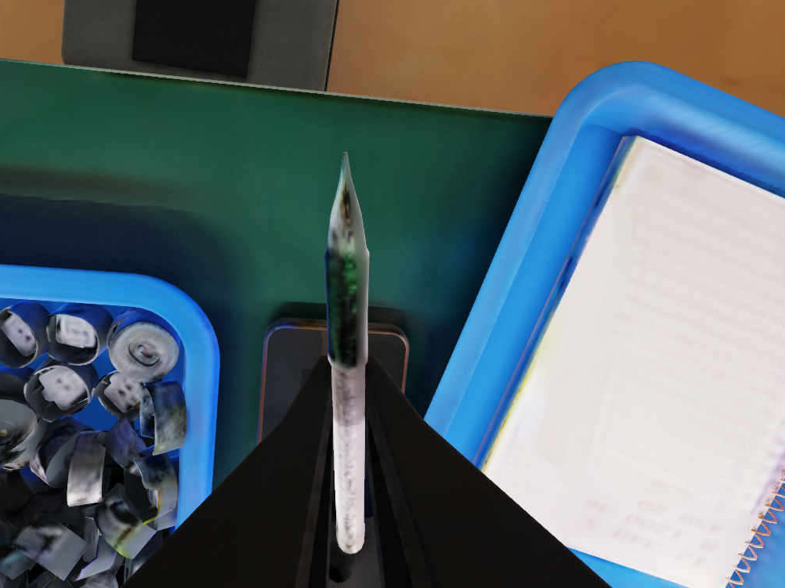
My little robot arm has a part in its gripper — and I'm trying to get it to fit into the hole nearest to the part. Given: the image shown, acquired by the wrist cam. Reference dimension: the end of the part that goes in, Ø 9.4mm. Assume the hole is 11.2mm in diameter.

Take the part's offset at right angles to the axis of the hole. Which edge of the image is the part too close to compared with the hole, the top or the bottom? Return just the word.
top

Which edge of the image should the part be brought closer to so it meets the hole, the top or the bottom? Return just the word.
bottom

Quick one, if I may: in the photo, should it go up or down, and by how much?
Down, 3.5 mm

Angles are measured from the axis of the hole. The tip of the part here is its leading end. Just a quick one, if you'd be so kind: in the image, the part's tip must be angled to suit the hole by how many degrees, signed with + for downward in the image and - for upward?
-12°

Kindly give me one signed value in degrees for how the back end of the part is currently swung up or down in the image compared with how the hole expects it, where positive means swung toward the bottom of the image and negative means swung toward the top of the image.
-12°

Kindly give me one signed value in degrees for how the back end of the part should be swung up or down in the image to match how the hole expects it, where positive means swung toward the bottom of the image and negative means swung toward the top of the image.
+12°

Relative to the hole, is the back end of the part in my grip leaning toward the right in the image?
No

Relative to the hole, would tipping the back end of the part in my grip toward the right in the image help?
Yes

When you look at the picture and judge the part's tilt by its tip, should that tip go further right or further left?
The tip should go further left.

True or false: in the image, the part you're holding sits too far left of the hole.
False

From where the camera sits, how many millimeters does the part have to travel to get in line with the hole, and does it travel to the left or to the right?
2.9 mm, to the left

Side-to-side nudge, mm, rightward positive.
-2.9 mm
